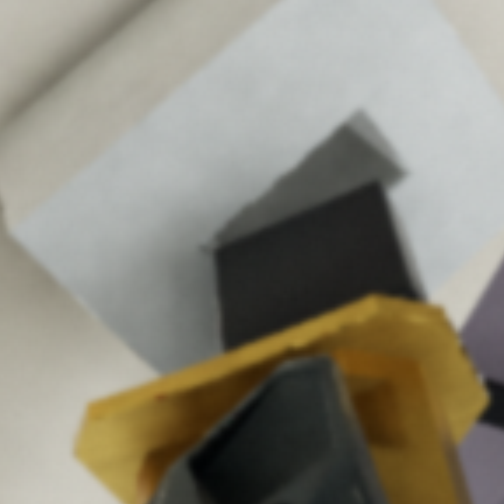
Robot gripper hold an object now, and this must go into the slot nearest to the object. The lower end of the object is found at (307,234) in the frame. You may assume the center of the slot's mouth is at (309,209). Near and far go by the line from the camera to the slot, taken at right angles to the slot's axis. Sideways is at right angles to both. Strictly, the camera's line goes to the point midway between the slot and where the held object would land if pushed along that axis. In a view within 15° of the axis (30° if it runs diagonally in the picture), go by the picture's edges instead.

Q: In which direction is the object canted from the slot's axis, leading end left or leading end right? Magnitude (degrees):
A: right, 19°
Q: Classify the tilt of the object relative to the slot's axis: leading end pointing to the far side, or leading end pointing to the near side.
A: near side
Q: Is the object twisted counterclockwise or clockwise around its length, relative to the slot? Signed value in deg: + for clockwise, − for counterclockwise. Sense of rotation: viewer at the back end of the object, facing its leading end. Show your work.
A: Across its leading end, its midline runs from (224,269) to (392,198)
Matched to the slot, that would run from (231,277) to (385,188)
So it's rolled about 9° clockwise
Answer: 9
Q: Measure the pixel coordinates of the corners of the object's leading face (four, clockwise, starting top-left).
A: (208,246), (378,173), (404,222), (239,291)
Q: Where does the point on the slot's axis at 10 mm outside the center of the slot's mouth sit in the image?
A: (336,237)
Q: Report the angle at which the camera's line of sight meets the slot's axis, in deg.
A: 33°
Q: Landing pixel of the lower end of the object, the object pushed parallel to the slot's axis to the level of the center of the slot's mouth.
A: (294,220)
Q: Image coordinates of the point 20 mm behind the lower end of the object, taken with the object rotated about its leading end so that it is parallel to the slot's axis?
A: (366,300)
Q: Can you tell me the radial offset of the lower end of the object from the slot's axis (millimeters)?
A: 2.7 mm
